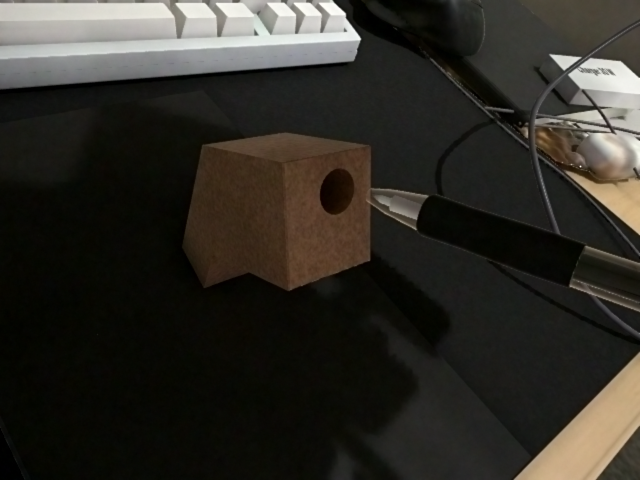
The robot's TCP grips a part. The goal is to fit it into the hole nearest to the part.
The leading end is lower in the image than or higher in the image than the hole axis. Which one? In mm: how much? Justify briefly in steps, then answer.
Leading end at [369, 194], hole at [337, 191]
Gap along the axis ≈ 11.3 mm
Pushed straight in, it lands at [340, 187]
Its miss has a component of 4.6 px toward the top of the picture
Scale that way ≈ 3.5 px/mm
Offset = 4.6 / 3.5 = 1.3 mm
=> Higher, 1.3 mm
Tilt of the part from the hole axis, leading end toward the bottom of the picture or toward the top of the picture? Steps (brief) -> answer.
Leading end at [369, 194]
50 mm back along its center line: [555, 258]
If it were straight, that would be at [541, 236]
The difference has a component of 18.7 px toward the bottom of the picture
At about 4.56 px/mm, that's 18.7 / 4.56 = 4.1 mm
Its tail end leans asin(4.1 / 50) = 5° that way, so its leading end points toward the top of the picture
=> Up
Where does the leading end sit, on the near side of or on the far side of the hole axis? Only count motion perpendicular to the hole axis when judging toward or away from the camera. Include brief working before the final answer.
Leading end at [369, 194], hole at [337, 191]
Gap along the axis ≈ 11.3 mm
Pushed straight in, it lands at [340, 187]
Its miss has a component of 2.1 px to the far side
Scale that way ≈ 2.47 px/mm
Offset = 2.1 / 2.47 = 0.9 mm
=> Far side
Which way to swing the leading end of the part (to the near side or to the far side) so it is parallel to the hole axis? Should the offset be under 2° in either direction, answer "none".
Far side
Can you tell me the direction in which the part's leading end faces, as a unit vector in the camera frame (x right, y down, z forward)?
[-0.82, -0.33, 0.47]
